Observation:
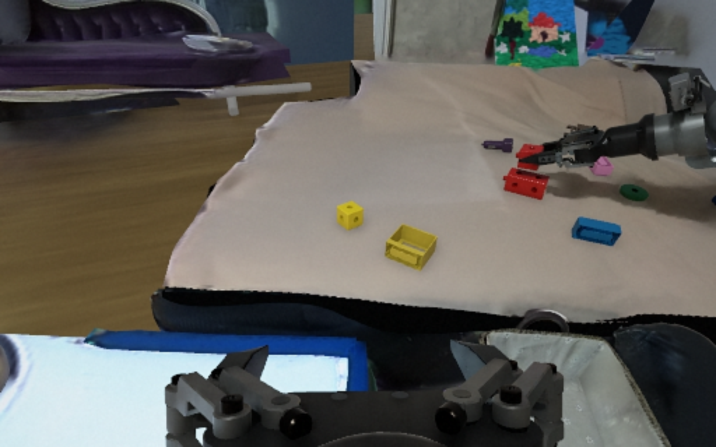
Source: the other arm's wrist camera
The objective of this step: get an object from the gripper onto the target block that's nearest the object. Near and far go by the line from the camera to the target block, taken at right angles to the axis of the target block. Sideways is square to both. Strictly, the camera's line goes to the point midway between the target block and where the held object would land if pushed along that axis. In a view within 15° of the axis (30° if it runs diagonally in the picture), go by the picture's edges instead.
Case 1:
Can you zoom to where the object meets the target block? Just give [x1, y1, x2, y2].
[440, 90, 580, 230]
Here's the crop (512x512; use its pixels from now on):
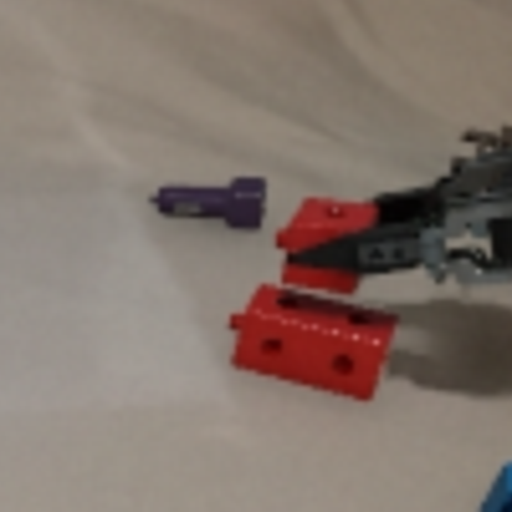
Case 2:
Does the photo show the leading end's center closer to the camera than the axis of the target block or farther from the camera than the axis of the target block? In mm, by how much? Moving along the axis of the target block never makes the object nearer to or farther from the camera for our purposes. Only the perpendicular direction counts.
Can't tell exactly from this view: somewhere between 17.0 mm closer and 8.0 mm farther. A closer look or another angle would help.
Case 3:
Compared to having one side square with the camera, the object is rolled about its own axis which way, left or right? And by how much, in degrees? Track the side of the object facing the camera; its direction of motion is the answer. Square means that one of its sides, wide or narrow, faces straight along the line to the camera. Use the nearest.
Unclear from this view: somewhere between 20 deg left and 13 deg right. A closer look or another angle would help.
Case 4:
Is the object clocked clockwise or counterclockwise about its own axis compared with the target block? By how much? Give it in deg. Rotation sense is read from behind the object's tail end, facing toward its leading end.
Hard to tell from this view: somewhere between 12 deg clockwise and 21 deg counterclockwise. I'd look again from closer, or from another side.
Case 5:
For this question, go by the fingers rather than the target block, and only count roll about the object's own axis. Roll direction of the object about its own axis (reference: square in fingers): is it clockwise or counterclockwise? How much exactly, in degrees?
Can't tell exactly from this view: probably between 12 deg clockwise and 20 deg counterclockwise. A closer look or another angle would help.
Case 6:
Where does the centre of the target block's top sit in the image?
(322, 310)
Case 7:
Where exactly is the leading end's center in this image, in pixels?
(324, 277)
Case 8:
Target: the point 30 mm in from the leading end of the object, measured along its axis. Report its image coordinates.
(333, 221)
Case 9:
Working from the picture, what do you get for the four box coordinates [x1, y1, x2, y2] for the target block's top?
[244, 281, 400, 342]
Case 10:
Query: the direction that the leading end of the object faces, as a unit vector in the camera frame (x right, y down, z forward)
[0.08, 0.84, 0.53]
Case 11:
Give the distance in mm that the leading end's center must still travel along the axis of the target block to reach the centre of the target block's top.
Hard to tell at this size: about 4 to 88 mm. A closer look would settle it.
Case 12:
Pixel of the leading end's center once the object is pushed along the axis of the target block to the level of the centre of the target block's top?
(316, 309)
